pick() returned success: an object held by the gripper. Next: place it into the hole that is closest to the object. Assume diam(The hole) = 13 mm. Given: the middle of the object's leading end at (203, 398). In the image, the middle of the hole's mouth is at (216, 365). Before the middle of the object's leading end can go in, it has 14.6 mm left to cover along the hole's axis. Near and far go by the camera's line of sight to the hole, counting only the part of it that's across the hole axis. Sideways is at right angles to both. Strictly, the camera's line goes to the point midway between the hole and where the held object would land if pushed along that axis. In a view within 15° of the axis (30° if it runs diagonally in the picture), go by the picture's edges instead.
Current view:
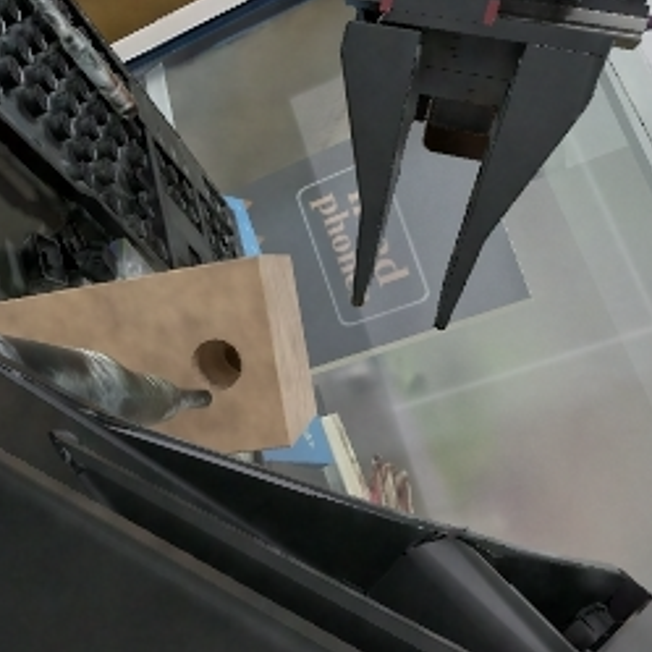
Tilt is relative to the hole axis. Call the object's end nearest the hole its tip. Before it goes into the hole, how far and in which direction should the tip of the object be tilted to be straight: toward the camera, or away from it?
3° away from the camera
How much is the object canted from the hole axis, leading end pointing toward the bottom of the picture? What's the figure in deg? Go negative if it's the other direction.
10
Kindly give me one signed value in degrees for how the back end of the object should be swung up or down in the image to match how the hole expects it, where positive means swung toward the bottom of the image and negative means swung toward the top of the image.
+10°
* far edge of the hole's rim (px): (194, 377)
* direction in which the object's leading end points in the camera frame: [0.41, 0.09, 0.91]
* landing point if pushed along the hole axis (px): (218, 389)
